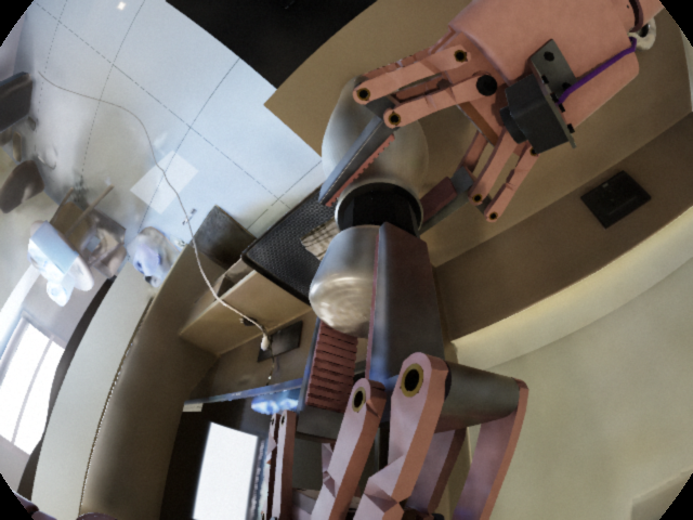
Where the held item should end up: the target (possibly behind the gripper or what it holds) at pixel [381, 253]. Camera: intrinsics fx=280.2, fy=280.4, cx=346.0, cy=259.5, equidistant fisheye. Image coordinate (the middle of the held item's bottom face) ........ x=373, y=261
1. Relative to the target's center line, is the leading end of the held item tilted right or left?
right
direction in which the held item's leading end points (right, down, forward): [0.20, -0.70, 0.68]
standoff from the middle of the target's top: 6.0 mm
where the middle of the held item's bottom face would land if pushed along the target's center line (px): x=373, y=253
